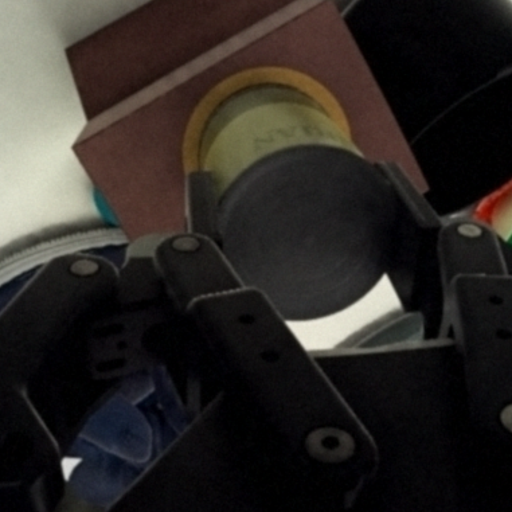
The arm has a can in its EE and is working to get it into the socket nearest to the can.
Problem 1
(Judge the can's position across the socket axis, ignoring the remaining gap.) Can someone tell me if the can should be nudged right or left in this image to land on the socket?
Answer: It should be nudged right.

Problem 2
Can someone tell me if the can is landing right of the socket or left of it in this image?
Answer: It's landing left of it.

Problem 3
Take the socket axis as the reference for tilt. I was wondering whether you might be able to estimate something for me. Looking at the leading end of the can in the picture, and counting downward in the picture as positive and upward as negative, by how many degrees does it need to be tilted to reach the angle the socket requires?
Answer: +5°

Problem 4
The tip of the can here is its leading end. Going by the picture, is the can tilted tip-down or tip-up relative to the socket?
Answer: tip-up

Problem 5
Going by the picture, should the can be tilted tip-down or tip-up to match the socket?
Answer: tip-down

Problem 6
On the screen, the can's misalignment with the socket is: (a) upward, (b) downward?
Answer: (a) upward

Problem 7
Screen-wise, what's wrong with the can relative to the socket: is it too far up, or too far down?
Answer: It's too far up on the screen.
